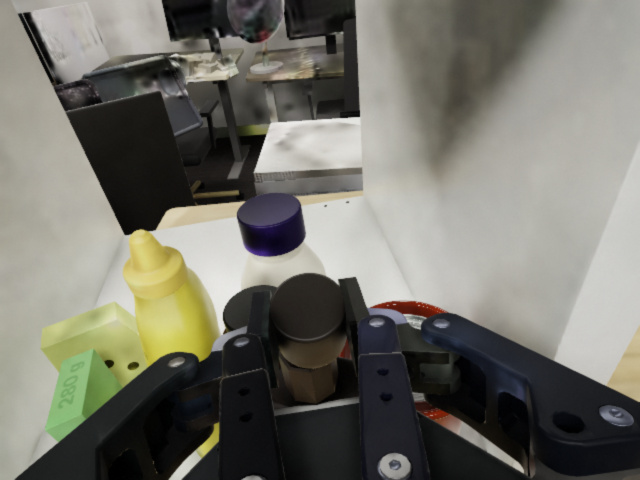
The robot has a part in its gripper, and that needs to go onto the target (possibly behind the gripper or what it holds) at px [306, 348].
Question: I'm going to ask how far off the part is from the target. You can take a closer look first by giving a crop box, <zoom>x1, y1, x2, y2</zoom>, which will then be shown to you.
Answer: <zoom>240, 260, 410, 430</zoom>
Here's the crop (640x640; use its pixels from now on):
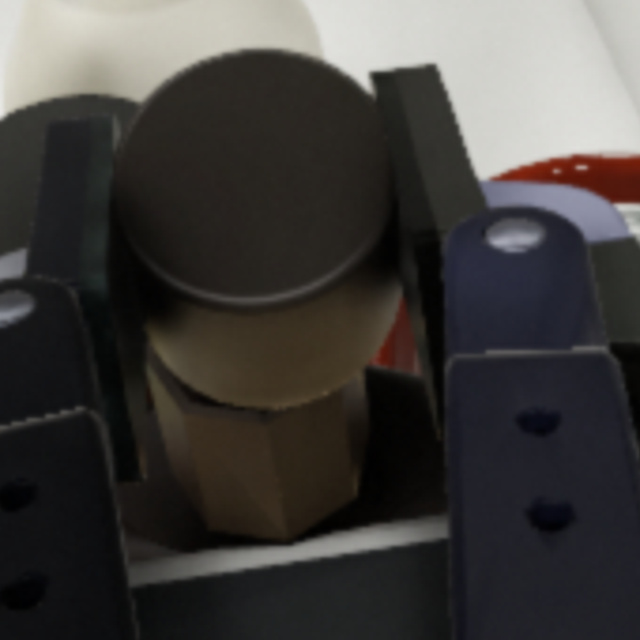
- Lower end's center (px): [270, 277]
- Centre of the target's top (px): [250, 332]
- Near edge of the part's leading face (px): [294, 407]
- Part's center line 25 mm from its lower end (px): [254, 171]
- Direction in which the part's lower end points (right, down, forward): [0.05, 0.61, 0.79]
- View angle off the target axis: 39.2°
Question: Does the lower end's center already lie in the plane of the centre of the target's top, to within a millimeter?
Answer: No
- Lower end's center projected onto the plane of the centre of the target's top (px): [279, 328]
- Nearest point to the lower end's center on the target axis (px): [240, 281]
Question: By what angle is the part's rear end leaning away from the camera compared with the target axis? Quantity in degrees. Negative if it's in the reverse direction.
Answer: -16.0
